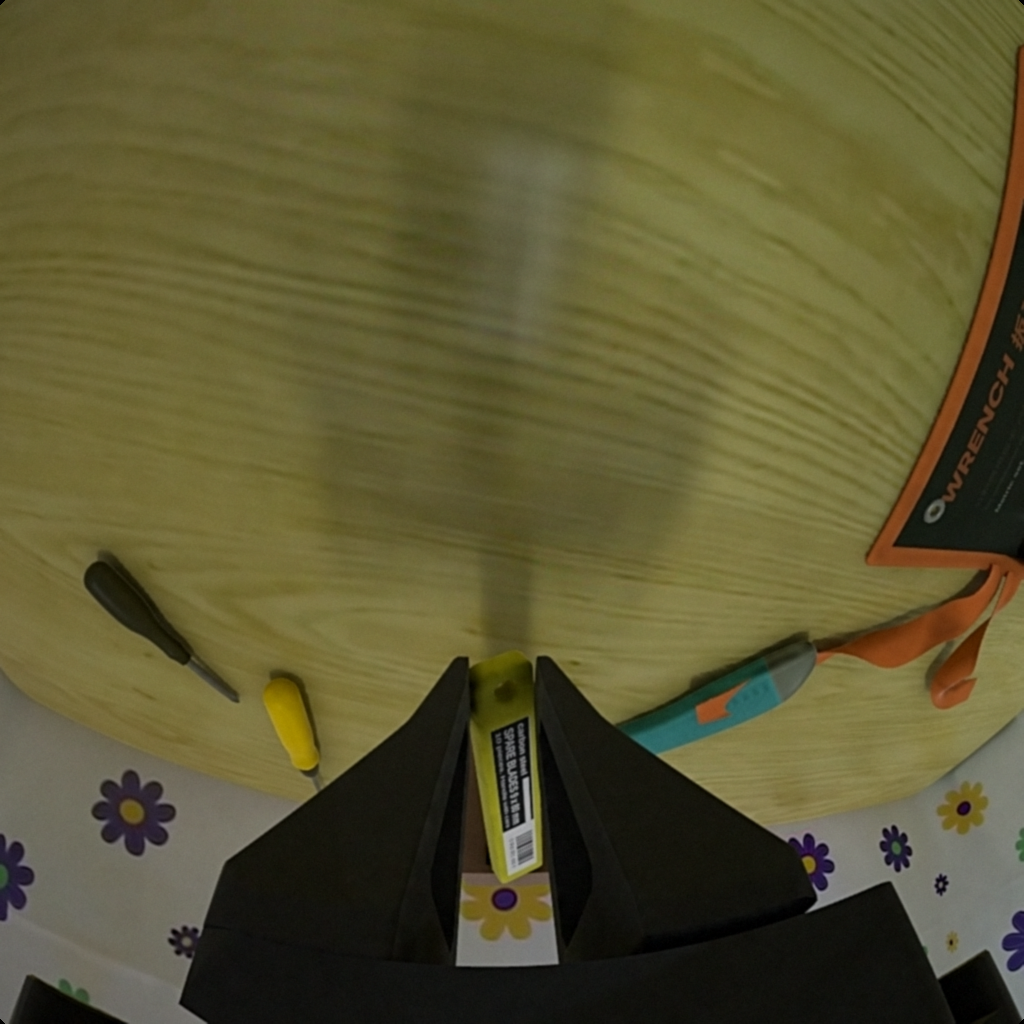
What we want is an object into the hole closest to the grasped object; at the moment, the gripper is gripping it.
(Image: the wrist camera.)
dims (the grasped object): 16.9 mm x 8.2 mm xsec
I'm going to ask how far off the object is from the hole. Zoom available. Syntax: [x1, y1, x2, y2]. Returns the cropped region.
[430, 770, 600, 940]
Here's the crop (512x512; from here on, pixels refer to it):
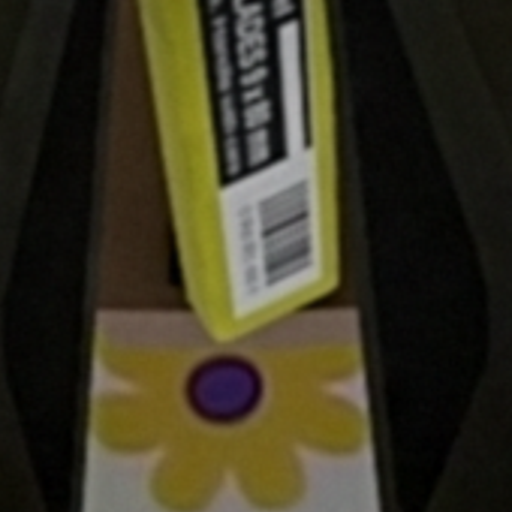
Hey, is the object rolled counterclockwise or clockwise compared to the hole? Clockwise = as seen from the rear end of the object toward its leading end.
Counterclockwise
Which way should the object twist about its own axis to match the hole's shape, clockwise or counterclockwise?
Clockwise
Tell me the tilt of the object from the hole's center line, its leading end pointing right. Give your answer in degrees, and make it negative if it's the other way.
1
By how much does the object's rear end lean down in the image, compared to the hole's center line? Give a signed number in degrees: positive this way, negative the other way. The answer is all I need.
-13
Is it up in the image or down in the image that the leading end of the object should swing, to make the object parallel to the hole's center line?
Up
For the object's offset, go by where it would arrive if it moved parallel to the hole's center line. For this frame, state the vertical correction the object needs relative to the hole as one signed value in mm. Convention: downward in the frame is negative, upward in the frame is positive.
+6.7 mm
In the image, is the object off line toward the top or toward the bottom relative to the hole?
Toward the bottom
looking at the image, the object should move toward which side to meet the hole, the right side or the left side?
the left side
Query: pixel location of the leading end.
(263, 294)
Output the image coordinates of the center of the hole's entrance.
(232, 252)
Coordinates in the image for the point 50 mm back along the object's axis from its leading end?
(243, 78)
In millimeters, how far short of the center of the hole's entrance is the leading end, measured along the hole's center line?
Hard to tell from nearly end-on: roughly 0 to 7 mm. A side view would help.
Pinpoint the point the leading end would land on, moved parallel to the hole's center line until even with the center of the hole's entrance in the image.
(264, 300)
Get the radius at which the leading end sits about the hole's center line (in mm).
7.8 mm
